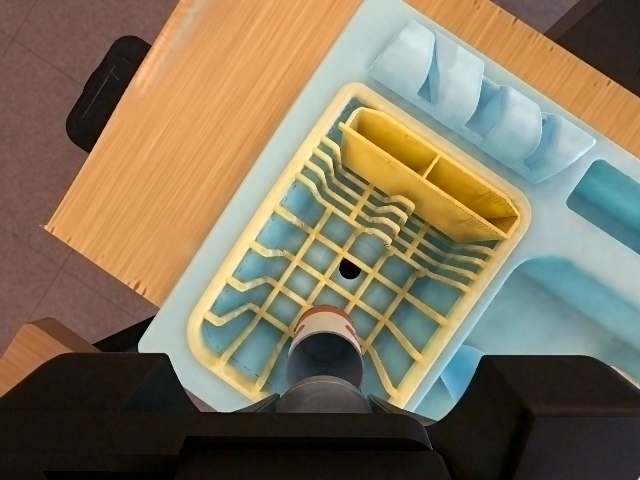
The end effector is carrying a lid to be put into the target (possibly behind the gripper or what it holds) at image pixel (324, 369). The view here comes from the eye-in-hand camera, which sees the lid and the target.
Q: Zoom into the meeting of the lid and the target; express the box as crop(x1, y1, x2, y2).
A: crop(190, 240, 430, 480)
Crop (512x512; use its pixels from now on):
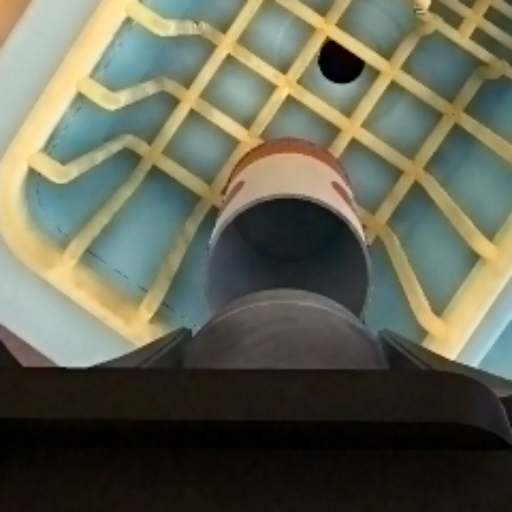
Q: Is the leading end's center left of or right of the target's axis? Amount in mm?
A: 0 mm
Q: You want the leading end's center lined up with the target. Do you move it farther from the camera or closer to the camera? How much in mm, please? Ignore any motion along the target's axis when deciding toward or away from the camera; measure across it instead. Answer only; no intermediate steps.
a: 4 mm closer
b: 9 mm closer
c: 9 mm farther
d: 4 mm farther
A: b
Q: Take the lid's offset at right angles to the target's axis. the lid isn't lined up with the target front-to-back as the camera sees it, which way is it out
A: back, away from the camera
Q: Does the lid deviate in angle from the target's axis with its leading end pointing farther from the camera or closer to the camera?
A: Closer
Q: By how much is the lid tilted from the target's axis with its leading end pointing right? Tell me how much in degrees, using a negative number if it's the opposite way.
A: -1.9
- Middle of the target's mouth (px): [287, 277]
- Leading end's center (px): [284, 367]
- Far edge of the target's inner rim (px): [285, 357]
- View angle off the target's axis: 26.3°
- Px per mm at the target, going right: 3.8
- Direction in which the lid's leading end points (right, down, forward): [0.00, -0.24, 0.97]
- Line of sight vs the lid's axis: 45.5°
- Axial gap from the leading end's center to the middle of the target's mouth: 23 mm
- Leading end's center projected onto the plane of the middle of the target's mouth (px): [286, 310]
